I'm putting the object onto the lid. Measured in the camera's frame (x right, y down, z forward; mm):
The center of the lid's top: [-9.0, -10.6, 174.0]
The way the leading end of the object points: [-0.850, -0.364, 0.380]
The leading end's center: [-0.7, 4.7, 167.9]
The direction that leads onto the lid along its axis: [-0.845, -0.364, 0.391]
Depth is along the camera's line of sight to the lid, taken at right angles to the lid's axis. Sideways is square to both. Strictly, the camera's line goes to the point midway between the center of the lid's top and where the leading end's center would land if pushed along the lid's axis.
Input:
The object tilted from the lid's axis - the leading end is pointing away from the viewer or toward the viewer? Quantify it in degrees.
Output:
toward, 1°
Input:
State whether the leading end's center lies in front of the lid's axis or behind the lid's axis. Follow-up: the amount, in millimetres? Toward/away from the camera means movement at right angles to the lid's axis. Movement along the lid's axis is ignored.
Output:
in front, 0.3 mm
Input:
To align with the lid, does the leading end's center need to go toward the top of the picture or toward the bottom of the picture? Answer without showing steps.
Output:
up
